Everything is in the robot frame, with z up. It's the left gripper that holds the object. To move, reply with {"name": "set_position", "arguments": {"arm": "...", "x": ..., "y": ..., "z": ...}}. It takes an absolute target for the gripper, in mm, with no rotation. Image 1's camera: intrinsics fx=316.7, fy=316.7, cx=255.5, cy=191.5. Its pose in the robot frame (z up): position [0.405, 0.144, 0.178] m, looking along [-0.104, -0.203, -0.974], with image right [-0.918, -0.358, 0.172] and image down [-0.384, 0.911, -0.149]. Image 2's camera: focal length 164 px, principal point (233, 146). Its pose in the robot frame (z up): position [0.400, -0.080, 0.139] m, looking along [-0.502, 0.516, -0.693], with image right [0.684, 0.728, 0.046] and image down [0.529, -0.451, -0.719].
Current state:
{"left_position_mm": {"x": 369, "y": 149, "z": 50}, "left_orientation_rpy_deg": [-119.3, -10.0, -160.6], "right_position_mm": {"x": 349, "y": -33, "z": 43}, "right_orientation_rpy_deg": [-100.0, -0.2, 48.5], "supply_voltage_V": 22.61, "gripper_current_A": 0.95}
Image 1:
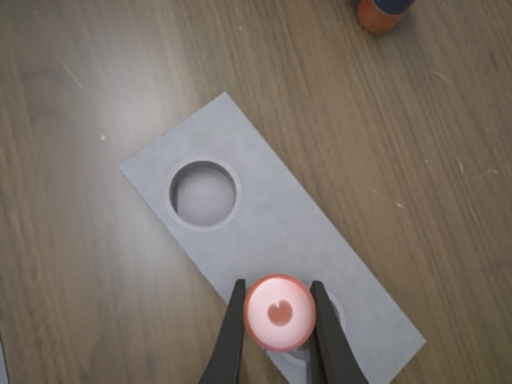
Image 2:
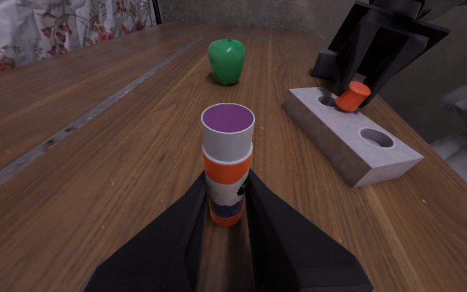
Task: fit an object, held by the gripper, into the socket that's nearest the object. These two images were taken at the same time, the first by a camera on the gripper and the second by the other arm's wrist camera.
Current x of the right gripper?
349
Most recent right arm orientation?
[-100.0, -0.2, 48.5]
